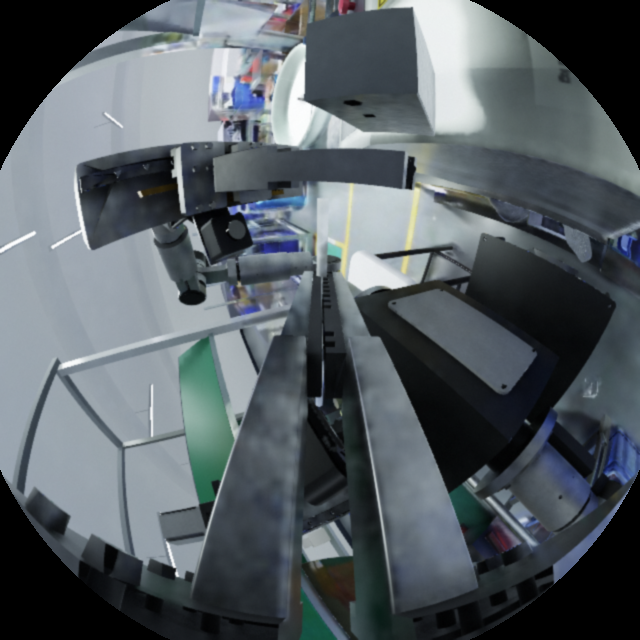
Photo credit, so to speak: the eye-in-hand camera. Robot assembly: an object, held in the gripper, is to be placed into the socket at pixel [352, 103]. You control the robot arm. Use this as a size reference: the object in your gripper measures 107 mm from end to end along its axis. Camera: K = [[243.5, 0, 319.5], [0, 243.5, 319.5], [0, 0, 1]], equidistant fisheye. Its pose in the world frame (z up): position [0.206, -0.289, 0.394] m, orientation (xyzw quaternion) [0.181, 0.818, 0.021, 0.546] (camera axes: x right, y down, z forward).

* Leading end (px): [323, 198]
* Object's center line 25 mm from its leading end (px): [321, 266]
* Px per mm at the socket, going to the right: 3.1
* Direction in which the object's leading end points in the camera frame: [0.01, -0.83, -0.56]
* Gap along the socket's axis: 35 mm
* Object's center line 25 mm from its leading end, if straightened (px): [321, 267]
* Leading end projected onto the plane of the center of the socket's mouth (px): [325, 101]
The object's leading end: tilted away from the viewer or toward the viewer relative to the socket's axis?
Toward
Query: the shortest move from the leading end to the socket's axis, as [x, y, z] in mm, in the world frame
[-2.7, 2.8, -8.0]
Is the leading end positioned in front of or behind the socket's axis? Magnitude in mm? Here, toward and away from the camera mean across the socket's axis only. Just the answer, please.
1 mm in front
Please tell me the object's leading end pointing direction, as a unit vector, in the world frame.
[-0.74, -0.68, 0.02]
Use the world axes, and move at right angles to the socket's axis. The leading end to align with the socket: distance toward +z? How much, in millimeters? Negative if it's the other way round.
-8
